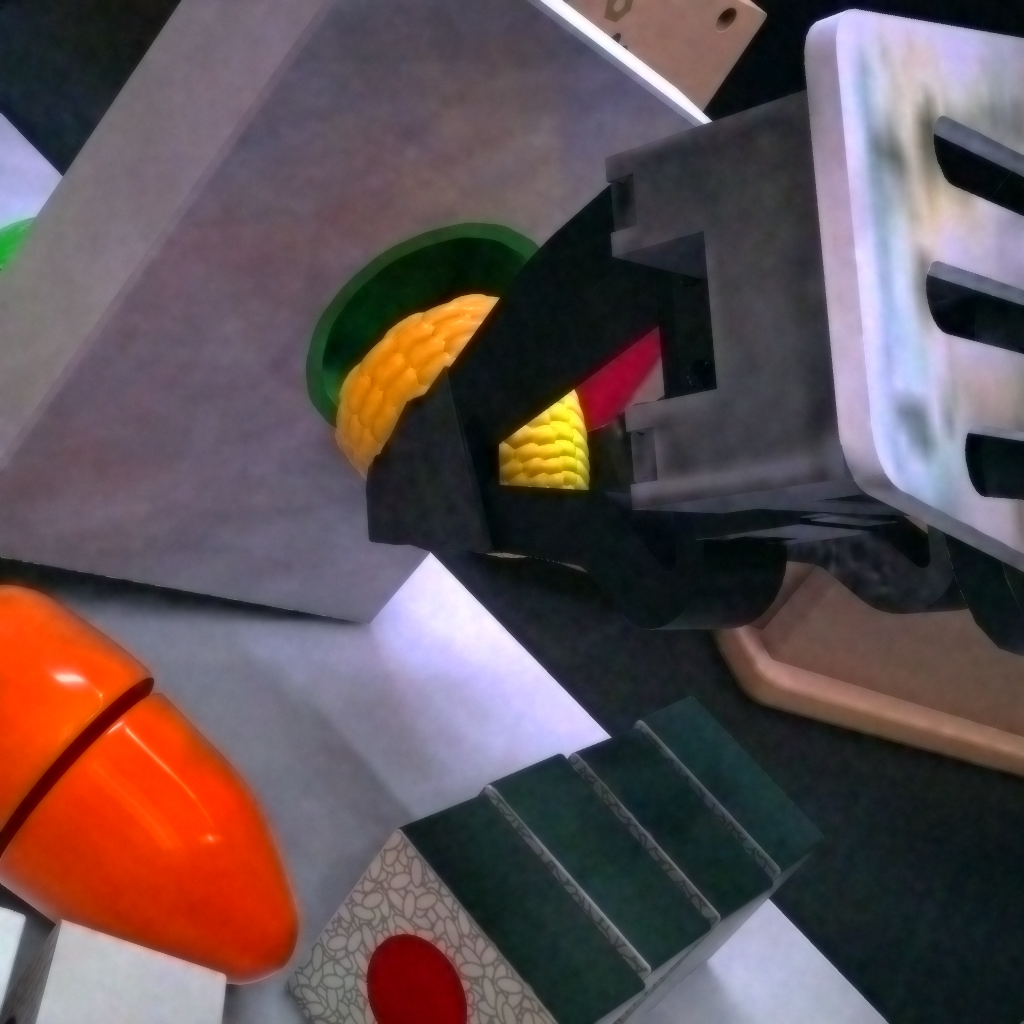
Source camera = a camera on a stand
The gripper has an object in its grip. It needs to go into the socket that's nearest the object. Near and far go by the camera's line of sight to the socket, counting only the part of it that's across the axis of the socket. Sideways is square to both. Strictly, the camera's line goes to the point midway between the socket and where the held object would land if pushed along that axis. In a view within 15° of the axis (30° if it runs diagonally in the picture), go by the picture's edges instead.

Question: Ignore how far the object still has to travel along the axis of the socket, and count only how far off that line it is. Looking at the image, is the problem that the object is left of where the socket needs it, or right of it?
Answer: It's left of it.

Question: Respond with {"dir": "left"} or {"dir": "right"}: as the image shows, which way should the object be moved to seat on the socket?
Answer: {"dir": "right"}

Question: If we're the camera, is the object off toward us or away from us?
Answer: away from us

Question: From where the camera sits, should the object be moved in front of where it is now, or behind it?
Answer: in front
